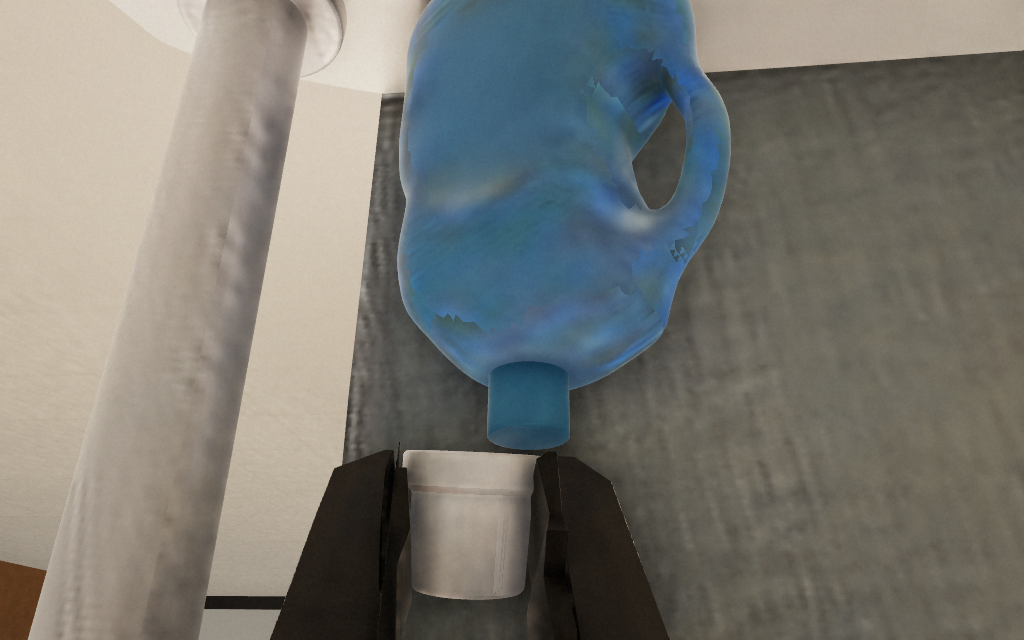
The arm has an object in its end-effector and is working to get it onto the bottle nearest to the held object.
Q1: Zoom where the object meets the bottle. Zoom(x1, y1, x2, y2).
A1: zoom(310, 340, 590, 620)
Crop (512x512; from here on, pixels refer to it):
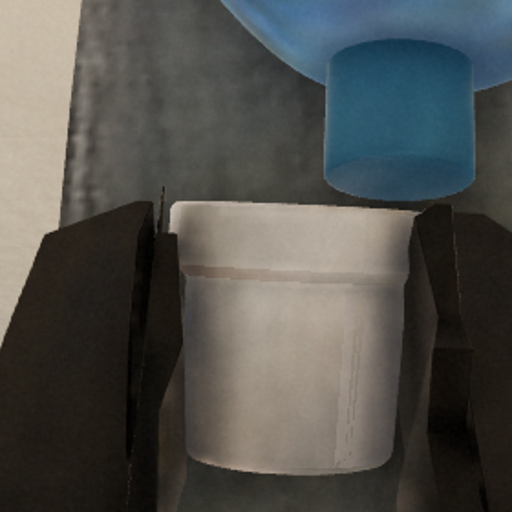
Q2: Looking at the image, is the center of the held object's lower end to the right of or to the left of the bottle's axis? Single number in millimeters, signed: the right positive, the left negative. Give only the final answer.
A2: -9.8
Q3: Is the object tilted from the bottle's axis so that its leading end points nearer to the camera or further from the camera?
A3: nearer
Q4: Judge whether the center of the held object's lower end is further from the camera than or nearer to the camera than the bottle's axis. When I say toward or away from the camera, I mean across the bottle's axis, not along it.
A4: nearer
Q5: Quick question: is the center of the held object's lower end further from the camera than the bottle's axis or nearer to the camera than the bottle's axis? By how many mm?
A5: 2.0 mm nearer
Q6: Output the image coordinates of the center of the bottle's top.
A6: (399, 179)
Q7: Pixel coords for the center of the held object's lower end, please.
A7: (301, 207)
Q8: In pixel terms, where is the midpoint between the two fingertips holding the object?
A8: (298, 254)
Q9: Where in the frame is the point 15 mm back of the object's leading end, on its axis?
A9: (292, 364)
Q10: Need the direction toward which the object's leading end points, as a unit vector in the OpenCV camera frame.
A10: [0.04, -0.98, 0.20]
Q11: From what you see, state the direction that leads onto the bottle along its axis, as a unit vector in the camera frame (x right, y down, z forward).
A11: [0.02, -0.89, 0.45]
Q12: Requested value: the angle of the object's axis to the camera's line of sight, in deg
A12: 89
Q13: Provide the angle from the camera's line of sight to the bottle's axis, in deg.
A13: 72
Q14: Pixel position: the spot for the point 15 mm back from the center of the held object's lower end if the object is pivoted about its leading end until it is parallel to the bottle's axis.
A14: (294, 362)
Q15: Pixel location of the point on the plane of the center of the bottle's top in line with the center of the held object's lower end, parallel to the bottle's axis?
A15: (302, 171)
